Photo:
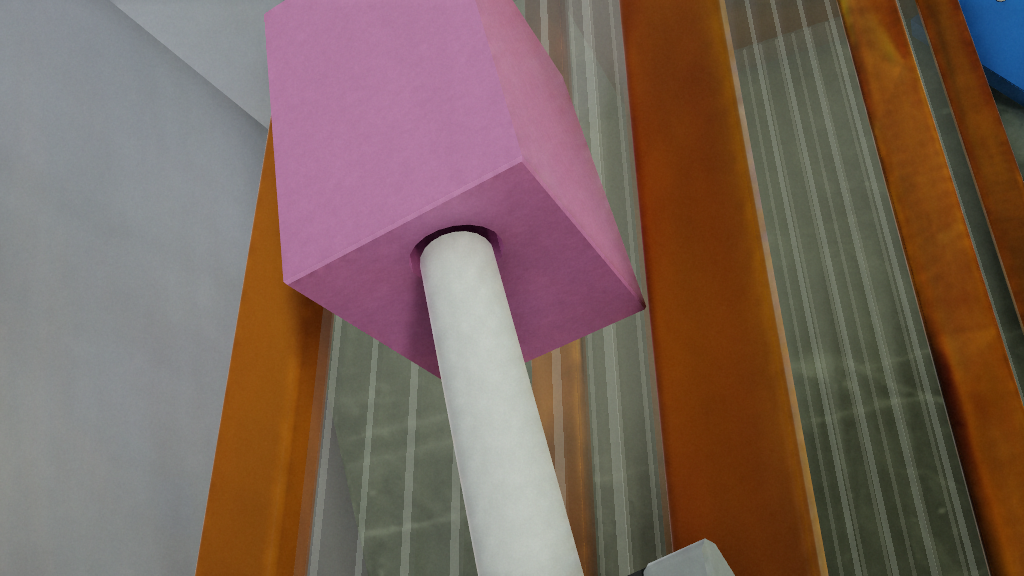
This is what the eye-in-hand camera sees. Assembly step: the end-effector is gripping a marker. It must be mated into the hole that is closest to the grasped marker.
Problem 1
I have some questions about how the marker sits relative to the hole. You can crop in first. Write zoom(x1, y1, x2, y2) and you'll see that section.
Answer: zoom(280, 80, 700, 500)
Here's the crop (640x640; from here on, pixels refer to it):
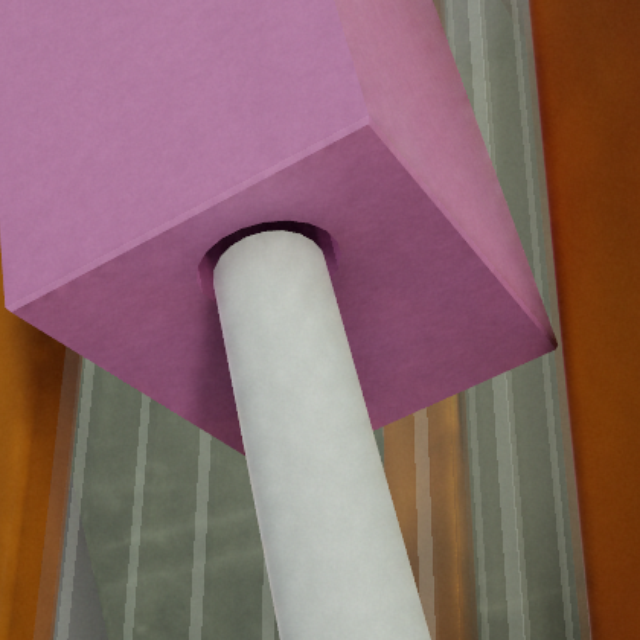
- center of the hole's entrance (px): [269, 267]
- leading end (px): [269, 273]
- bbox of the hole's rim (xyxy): [197, 220, 340, 309]
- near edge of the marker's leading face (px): [260, 232]
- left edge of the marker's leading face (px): [213, 285]
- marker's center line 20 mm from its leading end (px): [313, 461]
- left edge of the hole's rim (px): [197, 283]
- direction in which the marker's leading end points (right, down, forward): [-0.21, -0.71, 0.67]
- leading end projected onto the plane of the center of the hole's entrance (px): [266, 256]
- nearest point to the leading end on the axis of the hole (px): [273, 283]
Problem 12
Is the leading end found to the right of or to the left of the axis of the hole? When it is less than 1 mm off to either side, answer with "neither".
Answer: neither
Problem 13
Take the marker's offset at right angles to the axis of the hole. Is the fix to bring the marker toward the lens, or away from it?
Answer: Away from the lens, 1.6 mm.
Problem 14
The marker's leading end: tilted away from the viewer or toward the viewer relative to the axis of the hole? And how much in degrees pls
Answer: 9 degrees away
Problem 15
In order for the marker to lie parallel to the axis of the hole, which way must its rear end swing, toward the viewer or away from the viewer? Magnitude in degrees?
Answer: 9 degrees away
